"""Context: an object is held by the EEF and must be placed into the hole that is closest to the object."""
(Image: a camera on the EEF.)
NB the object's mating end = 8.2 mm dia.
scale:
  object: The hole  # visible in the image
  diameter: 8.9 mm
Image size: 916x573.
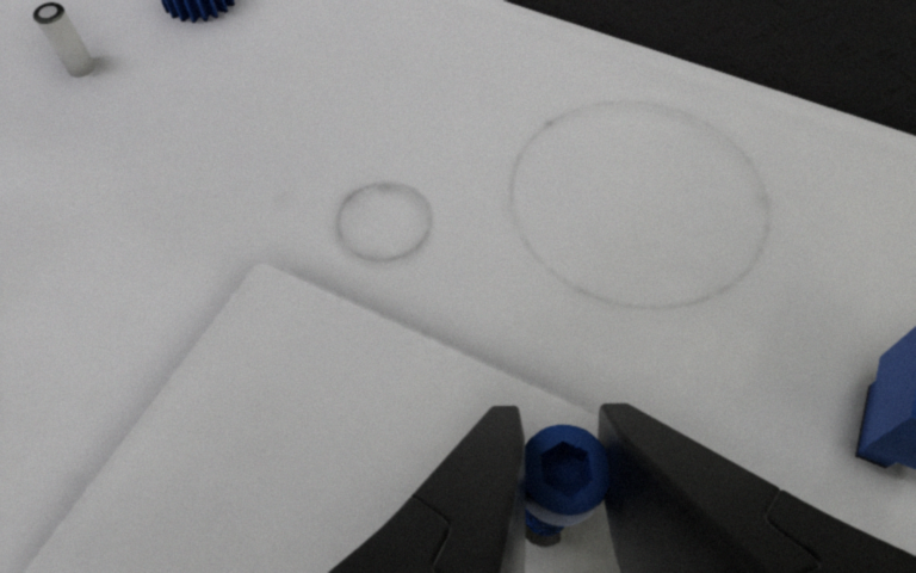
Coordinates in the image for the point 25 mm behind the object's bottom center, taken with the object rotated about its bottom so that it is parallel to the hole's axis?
[561, 470]
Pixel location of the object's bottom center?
[545, 511]
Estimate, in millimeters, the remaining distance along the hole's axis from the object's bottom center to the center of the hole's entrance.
Unclear when looking along the axis: roughly 0 to 13 mm. A side view would settle it.
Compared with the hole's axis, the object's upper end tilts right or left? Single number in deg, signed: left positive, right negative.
-1
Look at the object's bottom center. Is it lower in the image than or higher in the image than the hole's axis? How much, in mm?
higher, 0.7 mm
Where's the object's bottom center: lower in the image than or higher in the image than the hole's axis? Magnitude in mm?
higher, 0.7 mm
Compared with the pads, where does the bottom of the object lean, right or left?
left
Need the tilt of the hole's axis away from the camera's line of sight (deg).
14°
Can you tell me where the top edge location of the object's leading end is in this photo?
[543, 487]
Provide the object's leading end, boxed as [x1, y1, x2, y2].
[521, 487, 568, 536]
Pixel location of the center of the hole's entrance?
[543, 519]
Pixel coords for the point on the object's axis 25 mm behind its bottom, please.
[563, 473]
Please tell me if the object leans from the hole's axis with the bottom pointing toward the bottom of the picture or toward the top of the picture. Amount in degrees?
up, 1°
